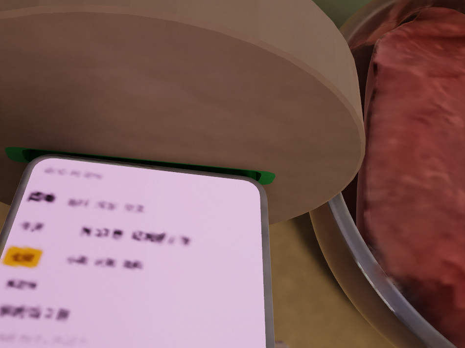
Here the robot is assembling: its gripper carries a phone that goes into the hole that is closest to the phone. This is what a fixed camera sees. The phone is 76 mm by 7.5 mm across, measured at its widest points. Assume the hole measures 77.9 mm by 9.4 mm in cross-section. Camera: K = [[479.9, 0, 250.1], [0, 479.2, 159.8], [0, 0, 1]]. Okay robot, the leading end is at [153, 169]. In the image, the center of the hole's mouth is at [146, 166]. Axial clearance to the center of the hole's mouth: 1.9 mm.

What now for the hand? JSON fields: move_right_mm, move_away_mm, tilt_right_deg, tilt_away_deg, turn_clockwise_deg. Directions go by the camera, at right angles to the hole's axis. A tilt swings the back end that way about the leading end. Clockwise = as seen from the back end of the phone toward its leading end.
{"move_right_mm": -2.2, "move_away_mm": 2.3, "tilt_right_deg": 2, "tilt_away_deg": 13, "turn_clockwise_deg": 0}
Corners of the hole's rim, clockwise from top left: [19, 148], [263, 171], [257, 183], [25, 161]
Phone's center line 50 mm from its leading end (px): [131, 316]
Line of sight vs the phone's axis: 50.9°
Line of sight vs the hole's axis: 63.8°
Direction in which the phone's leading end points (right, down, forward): [-0.02, -0.76, 0.65]
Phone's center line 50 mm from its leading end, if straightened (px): [135, 328]
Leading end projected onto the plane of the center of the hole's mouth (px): [153, 164]
